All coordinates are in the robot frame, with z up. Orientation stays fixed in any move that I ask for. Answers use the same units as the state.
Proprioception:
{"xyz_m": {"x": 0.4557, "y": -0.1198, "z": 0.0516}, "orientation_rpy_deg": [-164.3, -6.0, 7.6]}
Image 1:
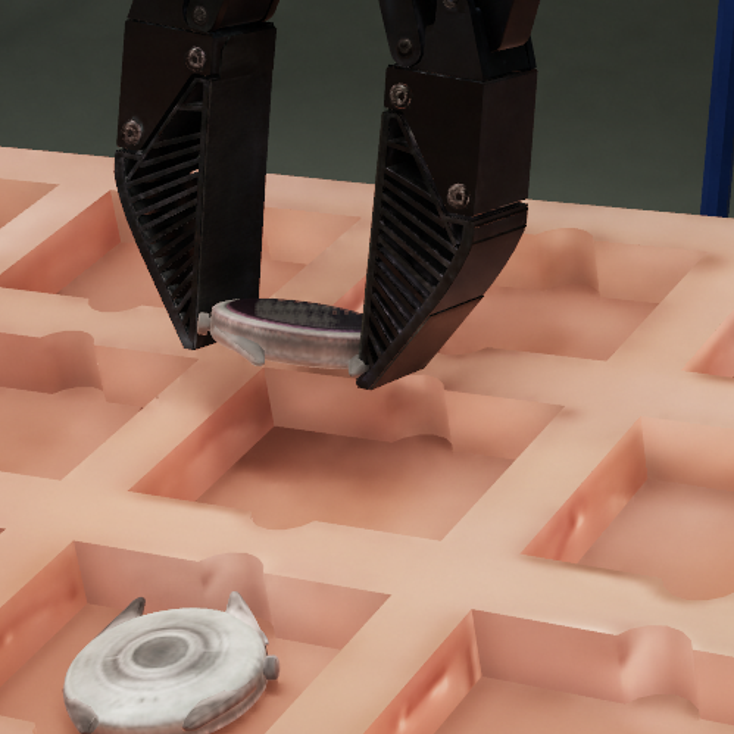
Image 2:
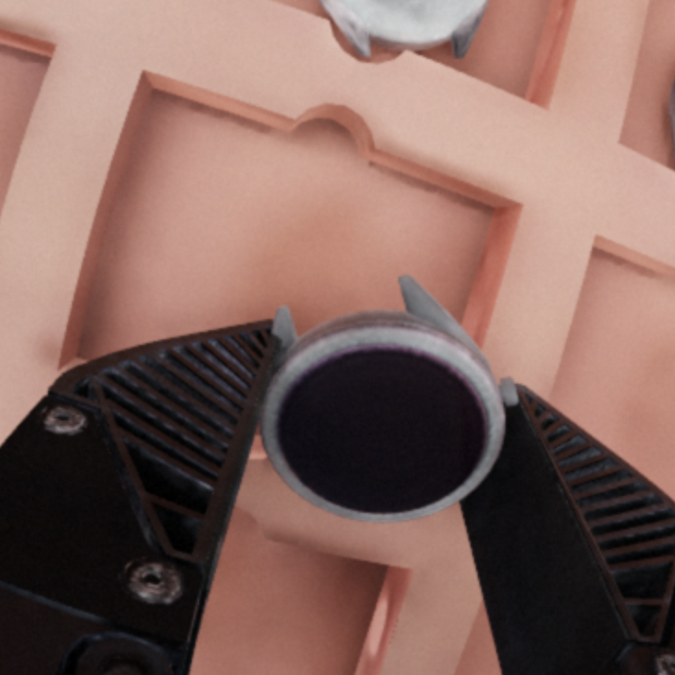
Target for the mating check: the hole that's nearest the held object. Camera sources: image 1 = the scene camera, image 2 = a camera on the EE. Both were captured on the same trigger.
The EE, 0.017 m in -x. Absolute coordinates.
{"x": 0.4387, "y": -0.1198, "z": 0.0516}
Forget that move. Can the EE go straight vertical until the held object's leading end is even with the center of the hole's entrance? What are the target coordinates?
{"x": 0.4557, "y": -0.1198, "z": 0.0389}
